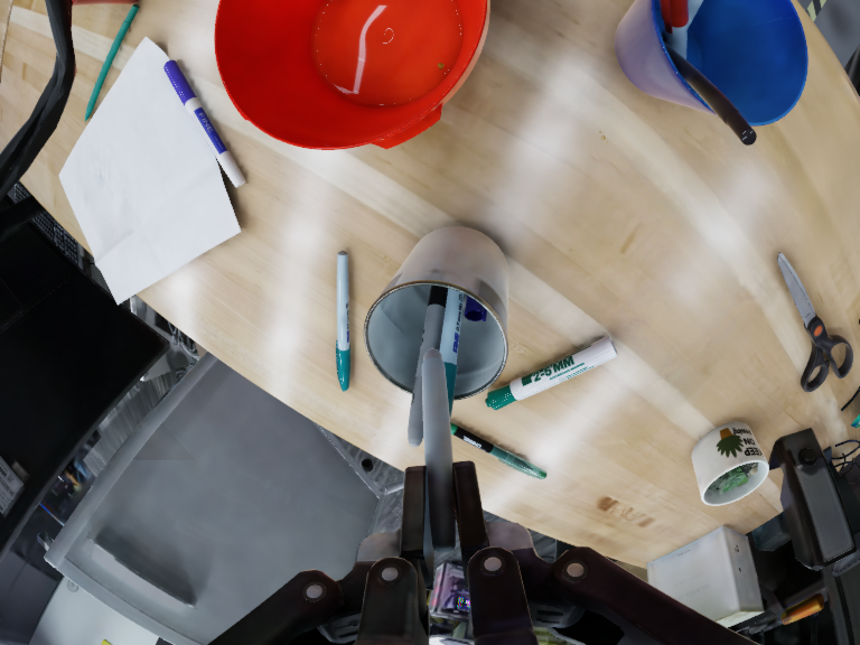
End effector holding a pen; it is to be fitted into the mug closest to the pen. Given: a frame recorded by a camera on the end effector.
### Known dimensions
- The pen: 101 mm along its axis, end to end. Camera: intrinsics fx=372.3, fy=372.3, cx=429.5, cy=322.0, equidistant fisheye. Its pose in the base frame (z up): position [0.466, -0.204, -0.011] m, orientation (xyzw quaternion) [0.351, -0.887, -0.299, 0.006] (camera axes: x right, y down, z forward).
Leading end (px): x=432, y=347
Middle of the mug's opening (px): x=433, y=348
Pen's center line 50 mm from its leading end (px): x=436, y=424
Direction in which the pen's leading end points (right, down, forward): [-0.03, -0.52, 0.85]
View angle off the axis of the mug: 38°
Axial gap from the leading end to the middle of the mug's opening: 5.7 mm
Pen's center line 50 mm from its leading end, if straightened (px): x=406, y=424
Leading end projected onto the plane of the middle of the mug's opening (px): x=434, y=340
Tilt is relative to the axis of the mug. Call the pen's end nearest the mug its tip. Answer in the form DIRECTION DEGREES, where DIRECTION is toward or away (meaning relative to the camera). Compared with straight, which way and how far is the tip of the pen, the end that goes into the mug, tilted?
away 5
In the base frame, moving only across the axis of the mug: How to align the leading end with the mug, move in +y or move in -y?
+y
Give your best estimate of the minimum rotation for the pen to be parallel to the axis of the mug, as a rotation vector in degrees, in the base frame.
[-10, 9, 0]
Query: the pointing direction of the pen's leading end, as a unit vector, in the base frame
[0.16, 0.16, -0.97]
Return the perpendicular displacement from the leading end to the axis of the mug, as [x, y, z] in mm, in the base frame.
[-2.9, 4.2, 0.0]
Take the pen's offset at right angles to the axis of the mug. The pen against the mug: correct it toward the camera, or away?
away
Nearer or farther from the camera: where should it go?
farther
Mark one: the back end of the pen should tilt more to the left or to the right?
left
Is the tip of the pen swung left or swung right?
It's swung left.
